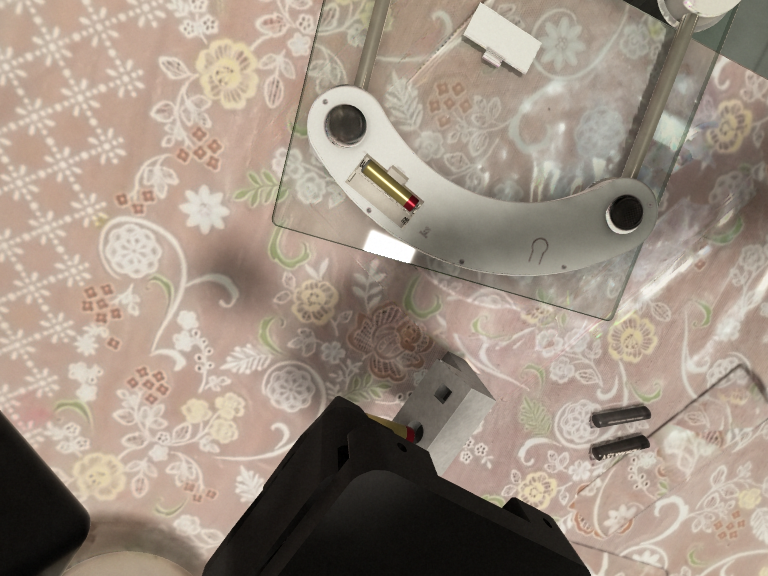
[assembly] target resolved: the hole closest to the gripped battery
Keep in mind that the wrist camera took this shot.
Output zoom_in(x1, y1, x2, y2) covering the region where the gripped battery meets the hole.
zoom_in(370, 380, 470, 480)
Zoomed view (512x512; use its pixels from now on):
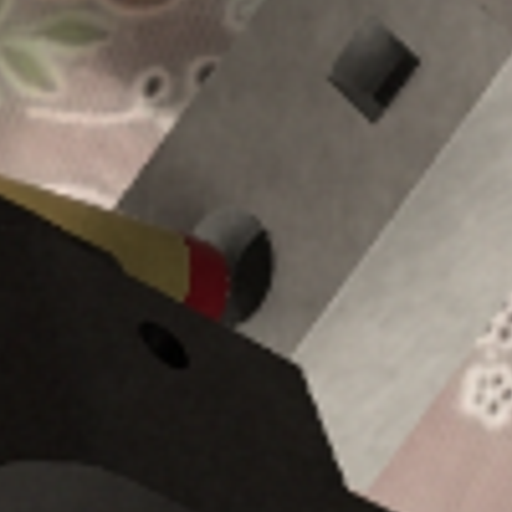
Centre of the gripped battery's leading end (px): [206, 291]
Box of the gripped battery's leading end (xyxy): [176, 246, 238, 338]
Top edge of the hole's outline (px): [240, 208]
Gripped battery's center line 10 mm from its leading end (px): [142, 272]
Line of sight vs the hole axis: 37 deg
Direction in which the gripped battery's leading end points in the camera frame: [0.73, 0.43, 0.53]
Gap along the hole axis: 2.7 mm
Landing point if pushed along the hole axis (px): [221, 296]
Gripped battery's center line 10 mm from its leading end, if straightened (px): [151, 276]
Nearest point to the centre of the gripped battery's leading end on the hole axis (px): [212, 262]

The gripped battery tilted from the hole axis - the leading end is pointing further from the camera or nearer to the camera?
Nearer

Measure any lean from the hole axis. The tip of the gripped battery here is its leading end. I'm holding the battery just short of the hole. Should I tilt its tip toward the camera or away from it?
Away from the camera.
